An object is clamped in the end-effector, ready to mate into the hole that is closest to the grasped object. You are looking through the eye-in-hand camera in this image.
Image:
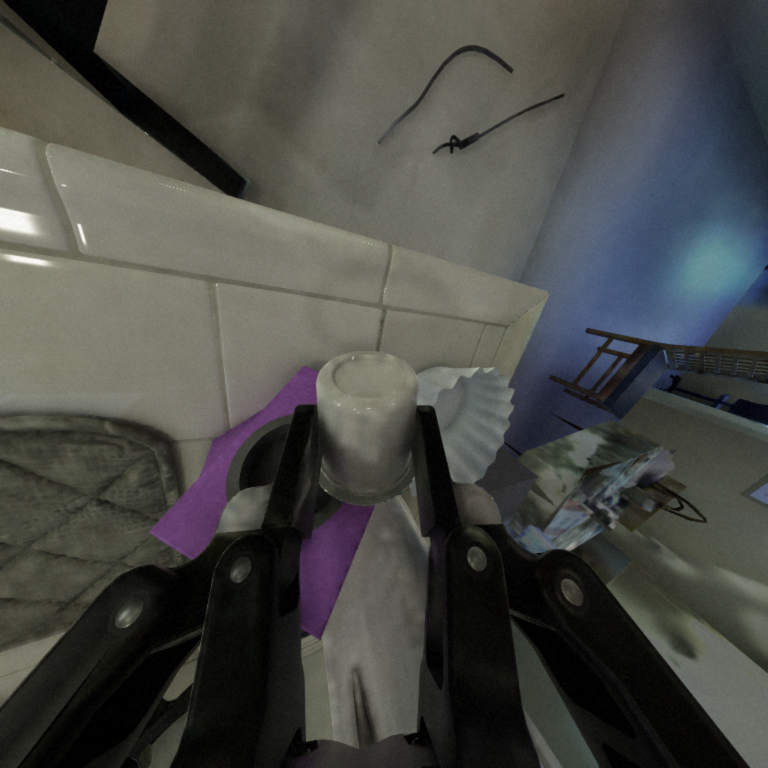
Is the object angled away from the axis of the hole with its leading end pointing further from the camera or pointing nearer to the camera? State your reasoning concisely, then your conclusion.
Leading end at (366,451)
30 mm back along its center line: (367,405)
If it were straight, that would be at (373,422)
The difference has a component of 19.5 px further from the camera
At about 2.39 px/mm, that's 19.5 / 2.39 = 8.2 mm
Its rear end leans asin(8.2 / 30) = 16° that way, so its leading end points nearer to the camera
Final answer: nearer
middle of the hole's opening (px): (294,466)
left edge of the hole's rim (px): (239,478)
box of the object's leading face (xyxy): [311, 413, 418, 506]
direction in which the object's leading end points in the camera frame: [-0.07, 0.78, 0.62]
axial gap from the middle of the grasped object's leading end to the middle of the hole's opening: 19.0 mm
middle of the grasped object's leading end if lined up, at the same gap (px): (287,453)
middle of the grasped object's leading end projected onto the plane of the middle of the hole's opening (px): (363,463)
